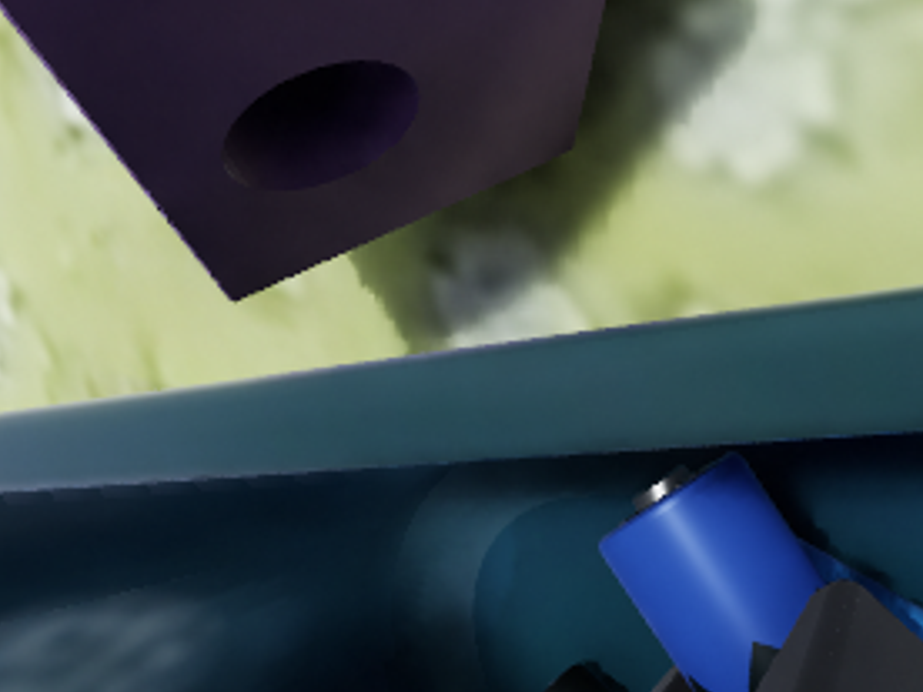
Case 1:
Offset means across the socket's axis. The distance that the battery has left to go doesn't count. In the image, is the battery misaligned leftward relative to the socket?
No

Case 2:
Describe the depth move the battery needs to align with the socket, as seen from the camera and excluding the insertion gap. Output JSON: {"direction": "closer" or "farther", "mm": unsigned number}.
{"direction": "closer", "mm": 4.8}
